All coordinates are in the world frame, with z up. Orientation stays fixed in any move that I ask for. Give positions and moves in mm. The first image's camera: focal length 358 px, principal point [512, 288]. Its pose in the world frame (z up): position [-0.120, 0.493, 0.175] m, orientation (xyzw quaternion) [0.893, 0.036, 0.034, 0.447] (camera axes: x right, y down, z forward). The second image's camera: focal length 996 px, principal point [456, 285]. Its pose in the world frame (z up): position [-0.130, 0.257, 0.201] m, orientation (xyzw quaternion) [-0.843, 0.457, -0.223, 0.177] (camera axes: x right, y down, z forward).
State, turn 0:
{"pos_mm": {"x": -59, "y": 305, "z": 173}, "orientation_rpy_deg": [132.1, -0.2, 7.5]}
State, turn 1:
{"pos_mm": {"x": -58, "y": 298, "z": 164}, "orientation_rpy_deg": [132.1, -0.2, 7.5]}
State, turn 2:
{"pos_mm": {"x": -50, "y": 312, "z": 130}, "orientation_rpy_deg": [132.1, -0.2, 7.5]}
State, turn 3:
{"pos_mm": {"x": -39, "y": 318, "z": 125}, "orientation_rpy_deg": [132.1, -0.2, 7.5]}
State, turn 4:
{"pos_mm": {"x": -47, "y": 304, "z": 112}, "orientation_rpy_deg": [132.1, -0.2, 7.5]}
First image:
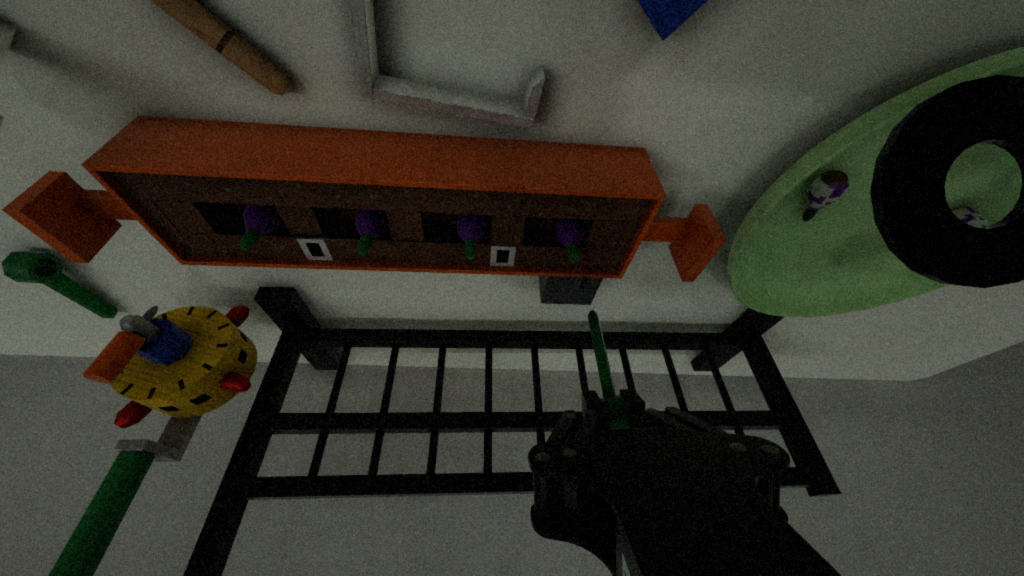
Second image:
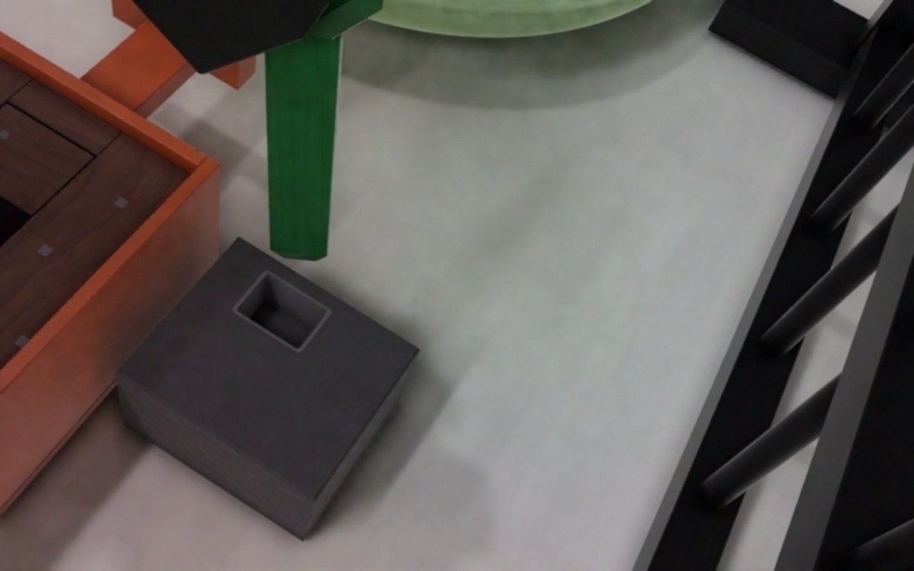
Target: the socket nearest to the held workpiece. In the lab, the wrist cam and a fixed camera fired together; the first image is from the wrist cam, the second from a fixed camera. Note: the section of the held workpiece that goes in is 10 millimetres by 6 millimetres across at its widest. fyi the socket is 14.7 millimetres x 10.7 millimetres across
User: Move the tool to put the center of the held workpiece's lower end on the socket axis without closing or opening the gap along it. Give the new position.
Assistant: {"x": -47, "y": 306, "z": 112}
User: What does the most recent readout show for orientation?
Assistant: [132.1, -0.2, 7.5]
